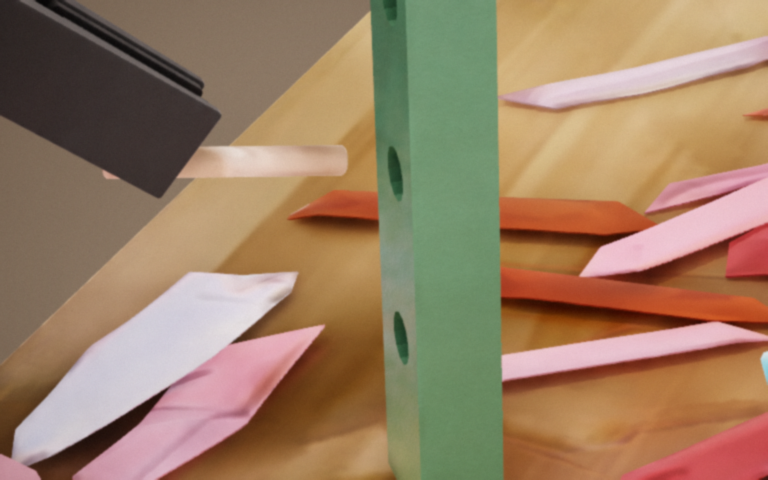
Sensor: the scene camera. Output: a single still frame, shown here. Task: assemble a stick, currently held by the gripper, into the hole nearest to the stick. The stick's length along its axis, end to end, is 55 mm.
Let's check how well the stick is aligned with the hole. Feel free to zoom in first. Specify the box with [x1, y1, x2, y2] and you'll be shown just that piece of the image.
[170, 40, 440, 310]
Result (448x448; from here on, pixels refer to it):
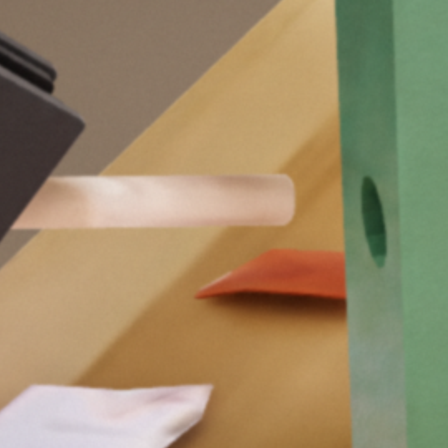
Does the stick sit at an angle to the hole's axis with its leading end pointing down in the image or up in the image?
down
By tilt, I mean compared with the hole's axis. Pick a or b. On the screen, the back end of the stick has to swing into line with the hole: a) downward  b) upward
a
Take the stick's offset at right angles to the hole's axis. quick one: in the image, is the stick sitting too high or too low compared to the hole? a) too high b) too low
a
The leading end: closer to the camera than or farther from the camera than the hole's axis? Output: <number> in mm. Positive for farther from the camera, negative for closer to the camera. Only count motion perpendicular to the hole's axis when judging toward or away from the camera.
-3
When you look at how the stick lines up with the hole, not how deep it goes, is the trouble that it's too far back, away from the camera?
No
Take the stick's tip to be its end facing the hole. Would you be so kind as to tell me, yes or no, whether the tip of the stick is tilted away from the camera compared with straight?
Yes
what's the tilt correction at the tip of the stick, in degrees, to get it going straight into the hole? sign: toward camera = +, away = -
+2.9°
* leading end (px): x=290, y=199
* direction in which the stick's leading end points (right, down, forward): [0.96, -0.02, 0.27]
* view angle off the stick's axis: 75.3 deg
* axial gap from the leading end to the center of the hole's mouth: 12 mm
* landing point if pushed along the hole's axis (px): x=372, y=186
